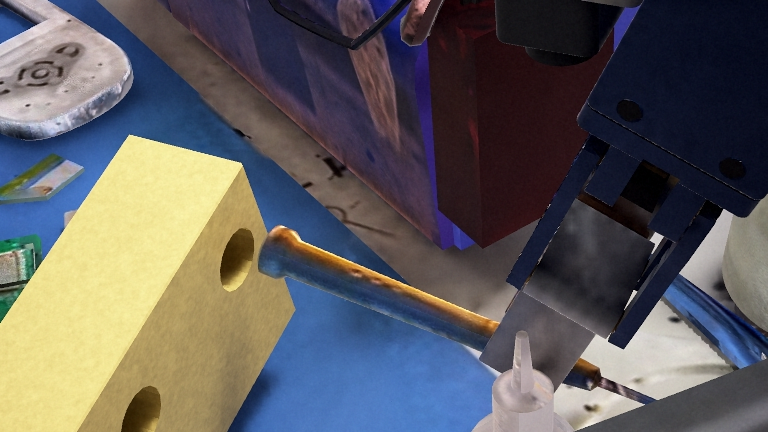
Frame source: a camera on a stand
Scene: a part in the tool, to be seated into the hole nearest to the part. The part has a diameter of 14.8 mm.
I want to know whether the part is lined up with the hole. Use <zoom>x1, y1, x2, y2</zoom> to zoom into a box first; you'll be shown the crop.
<zoom>180, 90, 450, 360</zoom>
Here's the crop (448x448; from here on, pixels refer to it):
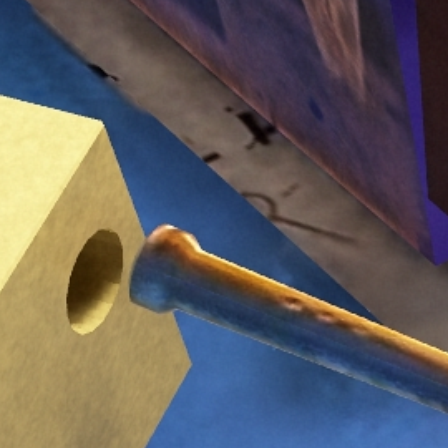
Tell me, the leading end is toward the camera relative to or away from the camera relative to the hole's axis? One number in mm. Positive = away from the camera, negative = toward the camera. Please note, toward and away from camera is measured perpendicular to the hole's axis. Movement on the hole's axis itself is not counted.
+0.3
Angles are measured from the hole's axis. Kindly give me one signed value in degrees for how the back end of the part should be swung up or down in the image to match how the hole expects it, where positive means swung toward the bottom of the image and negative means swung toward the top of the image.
-6°
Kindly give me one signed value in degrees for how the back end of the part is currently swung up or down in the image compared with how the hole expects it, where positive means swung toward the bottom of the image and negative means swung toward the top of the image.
+6°
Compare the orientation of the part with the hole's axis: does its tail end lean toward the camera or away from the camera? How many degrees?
Away, 9 deg
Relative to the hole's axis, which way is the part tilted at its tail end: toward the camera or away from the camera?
Away
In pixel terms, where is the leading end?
[143, 261]
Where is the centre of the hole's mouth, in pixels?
[95, 281]
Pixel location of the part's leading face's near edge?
[130, 258]
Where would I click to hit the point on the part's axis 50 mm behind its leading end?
[407, 367]
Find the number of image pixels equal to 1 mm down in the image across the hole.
5.8
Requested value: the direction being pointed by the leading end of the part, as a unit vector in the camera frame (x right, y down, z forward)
[-0.91, -0.35, 0.24]
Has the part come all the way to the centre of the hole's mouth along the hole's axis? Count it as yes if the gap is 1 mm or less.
No
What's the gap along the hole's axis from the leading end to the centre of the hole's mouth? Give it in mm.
7.7 mm
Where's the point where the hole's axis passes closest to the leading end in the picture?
[133, 291]
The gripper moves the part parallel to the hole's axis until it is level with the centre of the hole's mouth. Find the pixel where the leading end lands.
[104, 250]
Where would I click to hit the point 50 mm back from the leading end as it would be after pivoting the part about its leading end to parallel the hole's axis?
[405, 333]
